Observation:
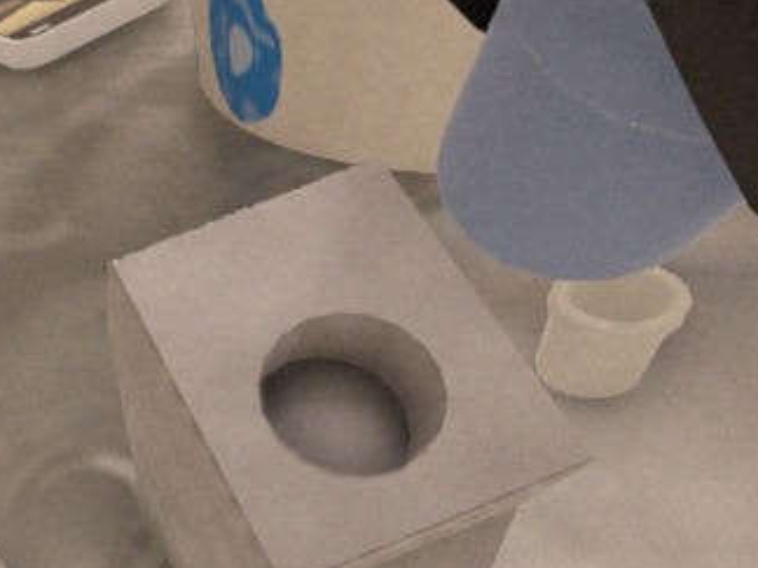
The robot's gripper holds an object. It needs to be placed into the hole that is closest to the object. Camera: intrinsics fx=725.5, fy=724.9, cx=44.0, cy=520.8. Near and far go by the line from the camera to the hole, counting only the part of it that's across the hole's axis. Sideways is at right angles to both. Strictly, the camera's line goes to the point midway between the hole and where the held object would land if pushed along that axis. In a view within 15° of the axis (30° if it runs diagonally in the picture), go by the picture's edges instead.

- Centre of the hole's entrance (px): (351, 391)
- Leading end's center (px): (571, 171)
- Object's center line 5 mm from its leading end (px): (617, 111)
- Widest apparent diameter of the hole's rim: 191 px
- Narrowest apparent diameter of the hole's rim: 160 px
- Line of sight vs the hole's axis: 32°
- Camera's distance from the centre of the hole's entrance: 9.0 cm
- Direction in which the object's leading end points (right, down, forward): [0.16, 0.23, 0.96]
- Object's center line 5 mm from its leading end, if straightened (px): (624, 106)

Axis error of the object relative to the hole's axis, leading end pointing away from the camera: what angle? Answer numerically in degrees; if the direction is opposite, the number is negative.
6

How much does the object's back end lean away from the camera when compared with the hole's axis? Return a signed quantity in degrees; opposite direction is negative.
-6

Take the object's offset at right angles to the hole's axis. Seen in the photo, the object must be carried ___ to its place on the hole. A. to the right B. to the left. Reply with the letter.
B

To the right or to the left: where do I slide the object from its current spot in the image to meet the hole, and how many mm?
To the left, 3.6 mm

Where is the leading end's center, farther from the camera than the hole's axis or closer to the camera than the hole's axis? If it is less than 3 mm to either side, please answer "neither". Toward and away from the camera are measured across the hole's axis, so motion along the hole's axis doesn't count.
neither

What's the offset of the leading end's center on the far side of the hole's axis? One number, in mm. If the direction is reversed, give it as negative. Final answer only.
-0.6
